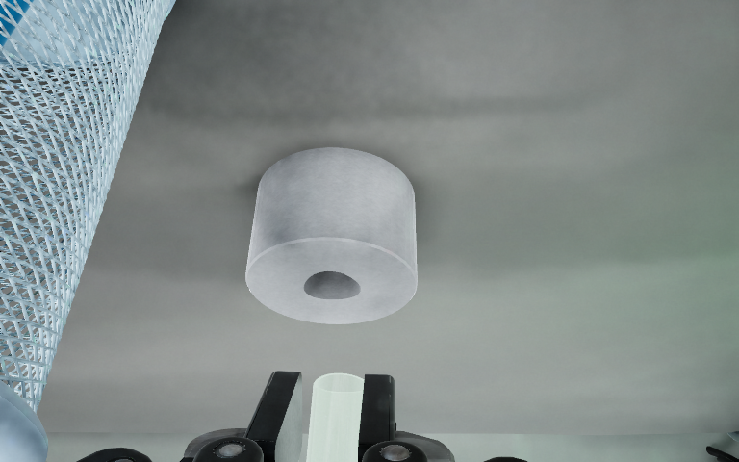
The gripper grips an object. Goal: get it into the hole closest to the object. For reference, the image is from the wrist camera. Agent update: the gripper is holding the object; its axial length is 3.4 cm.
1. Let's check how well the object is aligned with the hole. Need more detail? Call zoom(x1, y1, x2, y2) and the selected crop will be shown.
zoom(190, 162, 490, 462)
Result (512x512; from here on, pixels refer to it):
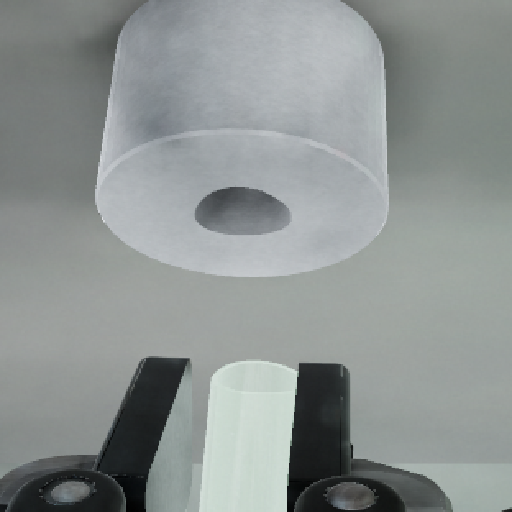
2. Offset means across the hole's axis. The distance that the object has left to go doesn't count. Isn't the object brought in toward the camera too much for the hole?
No
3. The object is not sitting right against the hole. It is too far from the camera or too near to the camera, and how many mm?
Too far from the camera, by 5 mm.
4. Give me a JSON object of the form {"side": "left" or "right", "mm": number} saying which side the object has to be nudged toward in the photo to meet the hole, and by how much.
{"side": "left", "mm": 4}
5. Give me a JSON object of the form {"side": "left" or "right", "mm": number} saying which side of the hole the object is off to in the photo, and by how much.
{"side": "right", "mm": 4}
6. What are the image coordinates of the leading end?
(259, 379)
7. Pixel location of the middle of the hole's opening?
(242, 213)
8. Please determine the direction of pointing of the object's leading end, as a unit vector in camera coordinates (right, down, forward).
[0.04, -0.83, 0.55]
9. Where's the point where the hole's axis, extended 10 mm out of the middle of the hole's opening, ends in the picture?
(239, 268)
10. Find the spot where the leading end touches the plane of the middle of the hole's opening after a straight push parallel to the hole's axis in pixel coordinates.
(265, 229)
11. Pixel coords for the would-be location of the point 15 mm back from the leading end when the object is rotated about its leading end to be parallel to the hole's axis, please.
(255, 477)
